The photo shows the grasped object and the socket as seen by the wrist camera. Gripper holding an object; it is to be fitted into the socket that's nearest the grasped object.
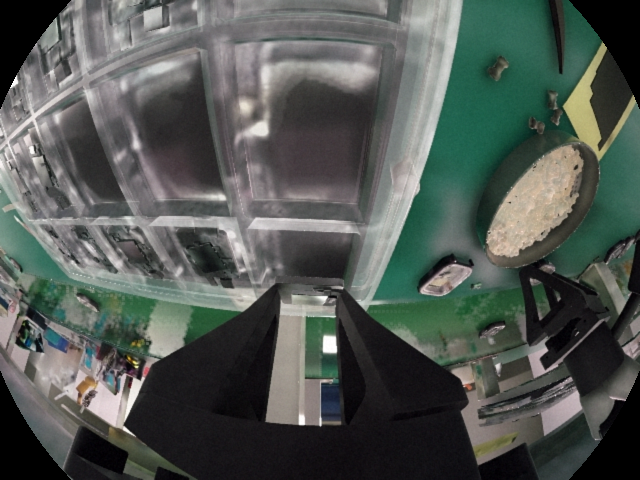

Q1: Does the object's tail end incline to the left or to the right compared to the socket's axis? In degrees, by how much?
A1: 0°
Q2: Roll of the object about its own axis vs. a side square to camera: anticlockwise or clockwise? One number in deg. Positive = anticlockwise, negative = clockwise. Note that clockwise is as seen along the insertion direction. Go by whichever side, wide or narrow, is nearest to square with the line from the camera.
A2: 1
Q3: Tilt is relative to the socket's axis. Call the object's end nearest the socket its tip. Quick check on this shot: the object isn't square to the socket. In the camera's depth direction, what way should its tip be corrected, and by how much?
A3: Away from the camera, 14°
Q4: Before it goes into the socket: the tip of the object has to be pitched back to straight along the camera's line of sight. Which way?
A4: Away from the lens
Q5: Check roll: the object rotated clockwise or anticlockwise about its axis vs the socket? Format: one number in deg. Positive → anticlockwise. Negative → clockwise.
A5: 0
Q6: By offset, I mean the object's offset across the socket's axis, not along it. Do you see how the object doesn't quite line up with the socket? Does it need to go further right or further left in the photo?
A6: It needs to go further left.
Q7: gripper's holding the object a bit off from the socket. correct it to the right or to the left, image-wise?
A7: to the left
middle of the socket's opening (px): (304, 277)
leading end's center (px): (309, 290)
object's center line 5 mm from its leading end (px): (308, 300)
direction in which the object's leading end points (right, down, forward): [0.03, -0.88, 0.48]
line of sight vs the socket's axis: 56°
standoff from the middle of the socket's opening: 0.57 cm
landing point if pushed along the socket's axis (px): (309, 280)
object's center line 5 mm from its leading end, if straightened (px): (308, 299)
